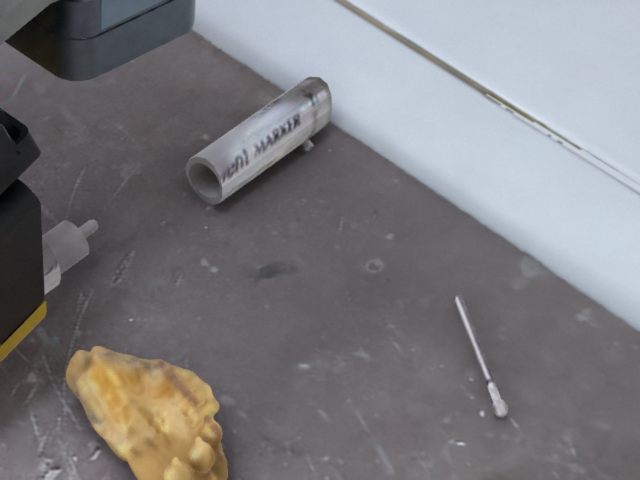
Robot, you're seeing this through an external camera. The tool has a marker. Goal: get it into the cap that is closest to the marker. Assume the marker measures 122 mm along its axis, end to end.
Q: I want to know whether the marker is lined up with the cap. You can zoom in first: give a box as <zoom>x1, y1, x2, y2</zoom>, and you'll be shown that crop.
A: <zoom>0, 80, 230, 310</zoom>
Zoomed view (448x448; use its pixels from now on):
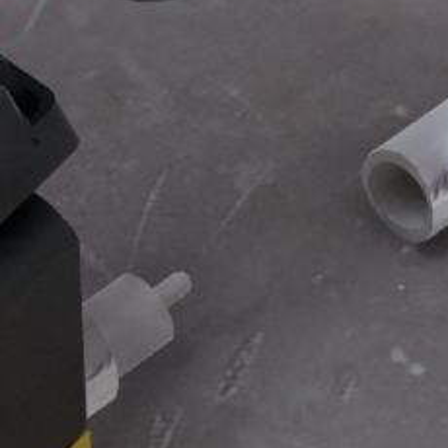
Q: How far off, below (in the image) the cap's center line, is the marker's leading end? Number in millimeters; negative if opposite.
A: -7
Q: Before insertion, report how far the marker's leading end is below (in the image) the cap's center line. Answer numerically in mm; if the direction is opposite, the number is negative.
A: -7
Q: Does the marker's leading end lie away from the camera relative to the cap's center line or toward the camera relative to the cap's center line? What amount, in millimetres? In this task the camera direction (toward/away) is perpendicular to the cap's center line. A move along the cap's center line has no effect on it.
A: toward, 3 mm
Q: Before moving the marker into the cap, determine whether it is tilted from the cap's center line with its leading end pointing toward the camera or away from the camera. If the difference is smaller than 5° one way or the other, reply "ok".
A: ok
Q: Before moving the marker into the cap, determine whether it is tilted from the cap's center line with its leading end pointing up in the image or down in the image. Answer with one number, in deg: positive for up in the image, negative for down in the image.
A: 1
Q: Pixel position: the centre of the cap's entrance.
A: (398, 195)
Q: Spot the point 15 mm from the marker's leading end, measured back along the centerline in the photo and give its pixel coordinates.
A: (105, 337)
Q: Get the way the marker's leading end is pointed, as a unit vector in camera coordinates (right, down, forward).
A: [0.69, -0.54, 0.49]
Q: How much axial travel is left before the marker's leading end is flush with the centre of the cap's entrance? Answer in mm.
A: 35 mm
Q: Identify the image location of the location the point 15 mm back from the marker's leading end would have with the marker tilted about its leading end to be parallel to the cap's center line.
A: (104, 335)
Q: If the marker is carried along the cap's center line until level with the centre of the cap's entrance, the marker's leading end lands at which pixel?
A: (377, 146)
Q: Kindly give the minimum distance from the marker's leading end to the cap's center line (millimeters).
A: 8 mm
